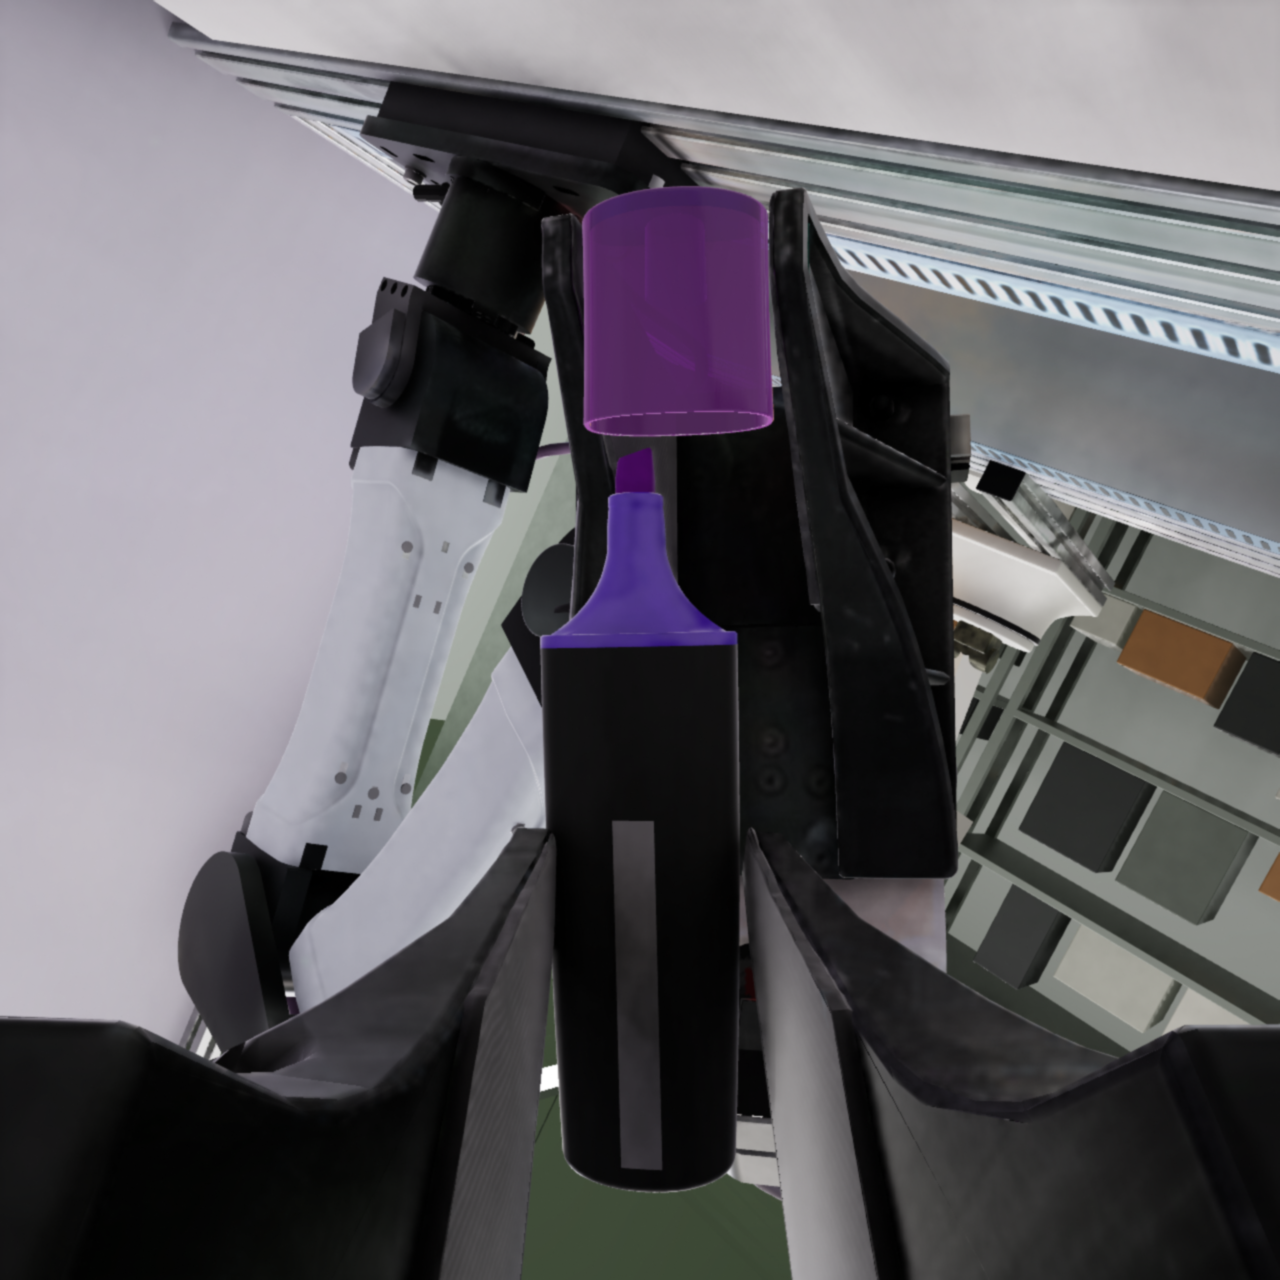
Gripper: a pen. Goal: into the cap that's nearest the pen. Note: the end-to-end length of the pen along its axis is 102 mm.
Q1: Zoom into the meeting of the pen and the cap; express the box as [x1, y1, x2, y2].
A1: [410, 310, 940, 840]
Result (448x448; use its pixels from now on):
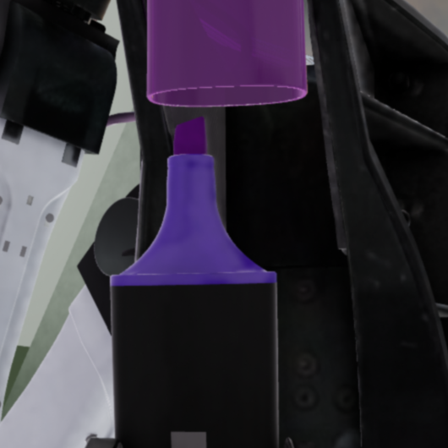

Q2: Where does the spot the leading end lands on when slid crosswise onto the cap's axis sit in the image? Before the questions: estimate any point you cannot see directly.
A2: [227, 119]

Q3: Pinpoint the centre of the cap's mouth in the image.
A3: [226, 96]

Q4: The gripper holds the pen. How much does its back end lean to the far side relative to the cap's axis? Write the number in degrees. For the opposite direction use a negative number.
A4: 0

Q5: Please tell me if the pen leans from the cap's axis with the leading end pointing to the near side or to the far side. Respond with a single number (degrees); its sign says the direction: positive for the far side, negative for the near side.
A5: 0

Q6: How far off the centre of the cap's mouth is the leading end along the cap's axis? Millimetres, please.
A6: 3.8 mm

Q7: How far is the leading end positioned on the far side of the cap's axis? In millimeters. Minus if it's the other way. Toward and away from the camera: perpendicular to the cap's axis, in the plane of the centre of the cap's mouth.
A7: -2.9

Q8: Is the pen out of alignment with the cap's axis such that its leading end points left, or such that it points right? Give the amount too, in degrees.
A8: 0°

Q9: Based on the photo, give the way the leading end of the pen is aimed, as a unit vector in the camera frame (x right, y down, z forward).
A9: [-0.02, -1.00, 0.00]

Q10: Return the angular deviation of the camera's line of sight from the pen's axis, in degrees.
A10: 80

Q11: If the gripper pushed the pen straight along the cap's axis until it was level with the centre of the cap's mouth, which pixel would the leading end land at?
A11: [190, 93]

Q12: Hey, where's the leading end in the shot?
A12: [190, 117]
